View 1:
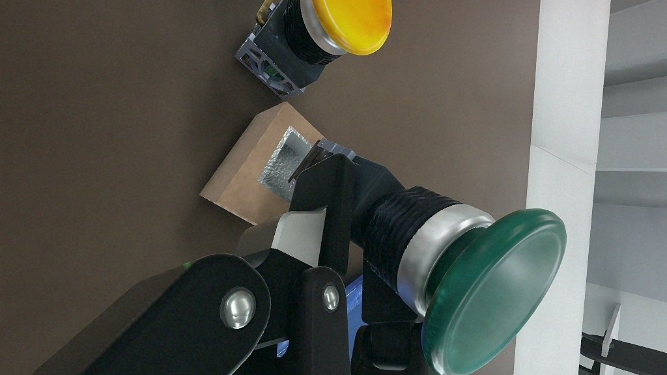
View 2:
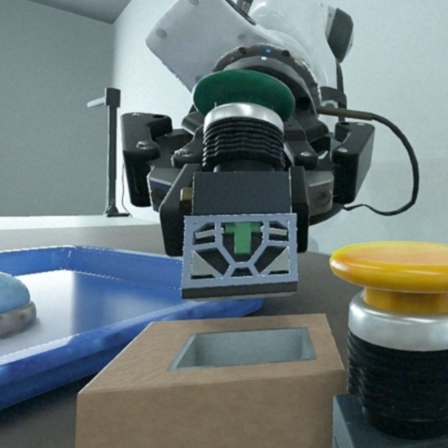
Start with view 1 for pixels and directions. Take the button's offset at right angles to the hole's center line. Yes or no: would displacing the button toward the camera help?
Yes

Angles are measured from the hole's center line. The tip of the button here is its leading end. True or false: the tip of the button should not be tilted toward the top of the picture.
True

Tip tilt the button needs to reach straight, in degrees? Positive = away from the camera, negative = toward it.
-7°

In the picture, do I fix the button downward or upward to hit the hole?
Fix it upward in the picture.

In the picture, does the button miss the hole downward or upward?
It misses downward in the picture.
